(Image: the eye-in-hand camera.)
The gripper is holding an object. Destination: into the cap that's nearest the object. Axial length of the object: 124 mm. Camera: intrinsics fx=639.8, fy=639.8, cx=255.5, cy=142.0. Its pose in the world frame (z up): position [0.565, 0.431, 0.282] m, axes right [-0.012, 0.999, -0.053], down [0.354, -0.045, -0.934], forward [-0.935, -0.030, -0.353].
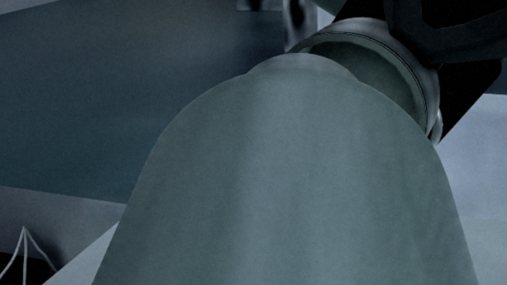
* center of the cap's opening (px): (340, 117)
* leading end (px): (299, 118)
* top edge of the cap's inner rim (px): (344, 40)
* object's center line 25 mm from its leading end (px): (295, 164)
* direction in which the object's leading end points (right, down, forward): [0.09, -0.51, 0.85]
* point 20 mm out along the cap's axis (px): (319, 139)
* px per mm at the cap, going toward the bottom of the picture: 3.1
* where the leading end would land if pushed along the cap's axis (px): (310, 108)
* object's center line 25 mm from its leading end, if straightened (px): (266, 148)
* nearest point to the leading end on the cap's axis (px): (330, 127)
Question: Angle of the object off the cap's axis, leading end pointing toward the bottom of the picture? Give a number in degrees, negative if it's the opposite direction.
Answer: -9
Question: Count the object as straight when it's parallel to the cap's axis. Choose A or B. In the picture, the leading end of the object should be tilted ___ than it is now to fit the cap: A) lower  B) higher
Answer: A
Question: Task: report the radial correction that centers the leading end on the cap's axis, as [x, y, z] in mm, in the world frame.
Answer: [3.7, 8.8, -1.9]
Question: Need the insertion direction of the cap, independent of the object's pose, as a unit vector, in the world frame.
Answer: [-0.92, 0.39, 0.00]
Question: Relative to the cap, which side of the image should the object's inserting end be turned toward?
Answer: Right
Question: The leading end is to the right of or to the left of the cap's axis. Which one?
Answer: left
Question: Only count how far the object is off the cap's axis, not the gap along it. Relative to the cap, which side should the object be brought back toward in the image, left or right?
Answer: Right
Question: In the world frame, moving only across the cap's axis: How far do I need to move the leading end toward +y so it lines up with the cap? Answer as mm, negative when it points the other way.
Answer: 8.8
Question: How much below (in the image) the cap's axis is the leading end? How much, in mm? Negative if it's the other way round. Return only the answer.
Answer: -1.4
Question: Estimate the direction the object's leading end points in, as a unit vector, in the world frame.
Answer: [-0.98, 0.09, 0.17]
